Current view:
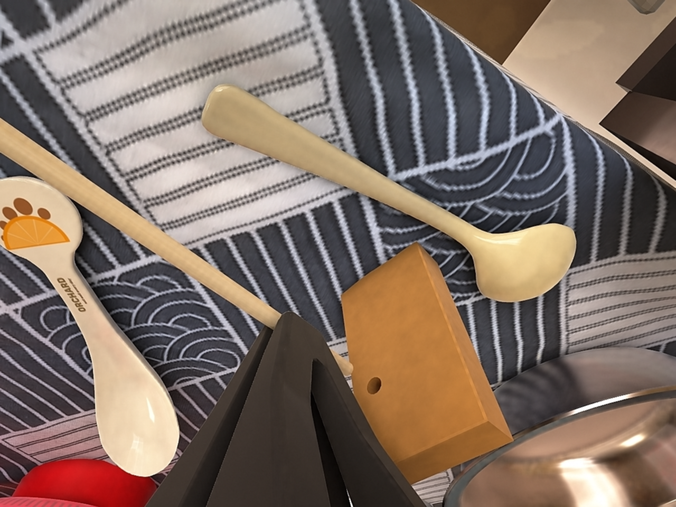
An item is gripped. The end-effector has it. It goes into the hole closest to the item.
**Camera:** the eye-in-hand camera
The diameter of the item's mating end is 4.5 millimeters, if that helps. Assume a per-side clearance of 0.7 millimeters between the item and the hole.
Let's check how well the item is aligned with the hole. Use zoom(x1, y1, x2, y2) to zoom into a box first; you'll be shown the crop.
zoom(320, 330, 420, 430)
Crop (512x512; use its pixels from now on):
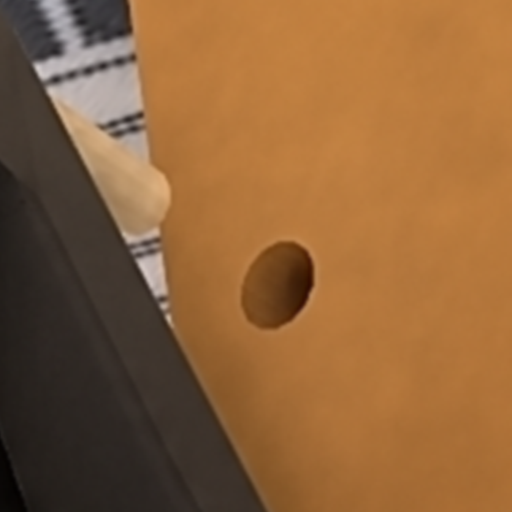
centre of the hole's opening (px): [277, 284]
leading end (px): [146, 206]
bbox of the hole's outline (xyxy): [241, 241, 313, 329]
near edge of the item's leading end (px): [169, 221]
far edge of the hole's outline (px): [249, 266]
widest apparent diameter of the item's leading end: 73 px
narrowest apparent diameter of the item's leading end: 52 px
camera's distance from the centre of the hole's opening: 14.5 cm
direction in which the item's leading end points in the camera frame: [0.59, 0.56, 0.58]
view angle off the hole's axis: 44°
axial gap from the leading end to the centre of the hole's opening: 14.8 mm
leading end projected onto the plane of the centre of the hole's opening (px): [291, 302]
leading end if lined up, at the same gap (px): [133, 189]
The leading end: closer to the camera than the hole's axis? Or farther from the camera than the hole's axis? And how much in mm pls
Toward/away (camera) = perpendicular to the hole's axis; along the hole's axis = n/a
closer, 1.8 mm
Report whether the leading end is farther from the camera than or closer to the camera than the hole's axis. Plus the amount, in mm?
closer, 1.8 mm
